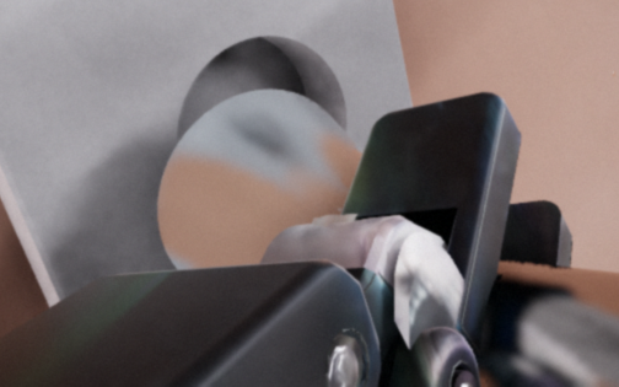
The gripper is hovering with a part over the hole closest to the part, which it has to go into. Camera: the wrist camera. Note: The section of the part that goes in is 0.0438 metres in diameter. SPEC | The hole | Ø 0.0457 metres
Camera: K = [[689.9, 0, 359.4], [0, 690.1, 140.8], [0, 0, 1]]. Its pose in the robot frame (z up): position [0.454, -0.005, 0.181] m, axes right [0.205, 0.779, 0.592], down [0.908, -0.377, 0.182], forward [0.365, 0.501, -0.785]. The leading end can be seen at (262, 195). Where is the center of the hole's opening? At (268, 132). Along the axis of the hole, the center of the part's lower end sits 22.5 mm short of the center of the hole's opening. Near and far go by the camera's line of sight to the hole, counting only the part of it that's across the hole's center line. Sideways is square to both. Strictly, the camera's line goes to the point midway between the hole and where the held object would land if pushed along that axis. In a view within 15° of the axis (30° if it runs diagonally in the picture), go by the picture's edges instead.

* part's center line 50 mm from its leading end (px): (420, 288)
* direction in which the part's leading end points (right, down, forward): [-0.57, -0.21, 0.79]
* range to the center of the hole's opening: 16.6 cm
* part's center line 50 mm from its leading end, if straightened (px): (426, 278)
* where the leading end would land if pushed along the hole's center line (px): (215, 171)
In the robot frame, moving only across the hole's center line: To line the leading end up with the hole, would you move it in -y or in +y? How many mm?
+y, 15.5 mm
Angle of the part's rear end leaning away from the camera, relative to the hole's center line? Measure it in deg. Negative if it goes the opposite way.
0
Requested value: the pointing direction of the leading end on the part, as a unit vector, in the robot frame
[-0.02, 0.03, -1.00]
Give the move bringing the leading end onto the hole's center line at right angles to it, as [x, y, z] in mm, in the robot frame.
[-3.5, 15.5, 0.0]
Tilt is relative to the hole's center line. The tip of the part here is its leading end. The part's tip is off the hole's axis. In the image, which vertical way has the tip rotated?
Up
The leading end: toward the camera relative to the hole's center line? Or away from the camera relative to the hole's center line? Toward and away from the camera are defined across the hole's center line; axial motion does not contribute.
toward
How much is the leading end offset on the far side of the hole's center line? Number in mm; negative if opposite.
-8.8
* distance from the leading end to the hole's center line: 15.9 mm
